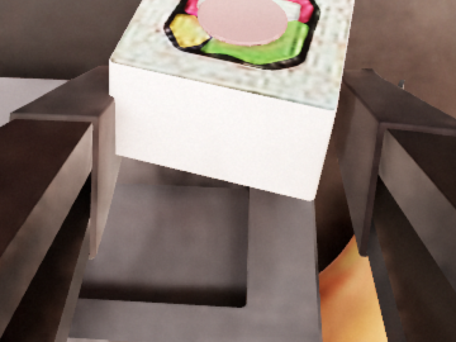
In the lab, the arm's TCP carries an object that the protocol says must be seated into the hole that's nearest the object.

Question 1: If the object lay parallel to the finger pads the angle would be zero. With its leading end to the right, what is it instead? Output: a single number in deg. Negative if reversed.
-2.1
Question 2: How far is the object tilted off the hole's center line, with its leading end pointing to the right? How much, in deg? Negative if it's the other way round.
-4.8
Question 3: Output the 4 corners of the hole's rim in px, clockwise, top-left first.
(80, 142), (250, 150), (246, 308), (39, 295)
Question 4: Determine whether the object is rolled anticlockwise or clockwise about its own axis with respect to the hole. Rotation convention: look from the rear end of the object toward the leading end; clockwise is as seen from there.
Clockwise
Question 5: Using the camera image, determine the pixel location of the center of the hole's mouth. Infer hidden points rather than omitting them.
(154, 216)
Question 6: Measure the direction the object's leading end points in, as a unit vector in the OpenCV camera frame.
[-0.06, 0.79, 0.61]
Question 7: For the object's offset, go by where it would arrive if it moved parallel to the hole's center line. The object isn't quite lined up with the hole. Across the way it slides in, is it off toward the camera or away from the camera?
away
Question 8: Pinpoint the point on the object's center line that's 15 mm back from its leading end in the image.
(239, 47)
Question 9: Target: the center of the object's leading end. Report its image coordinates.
(231, 108)
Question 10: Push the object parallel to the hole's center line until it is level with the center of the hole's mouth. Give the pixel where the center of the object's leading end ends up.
(229, 197)
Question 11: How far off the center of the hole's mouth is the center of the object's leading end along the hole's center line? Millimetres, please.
25.9 mm
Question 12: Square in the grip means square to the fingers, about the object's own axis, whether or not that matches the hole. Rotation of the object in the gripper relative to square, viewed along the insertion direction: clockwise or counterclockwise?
Clockwise
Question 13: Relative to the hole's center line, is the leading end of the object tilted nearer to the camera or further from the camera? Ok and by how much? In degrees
0.3 degrees nearer
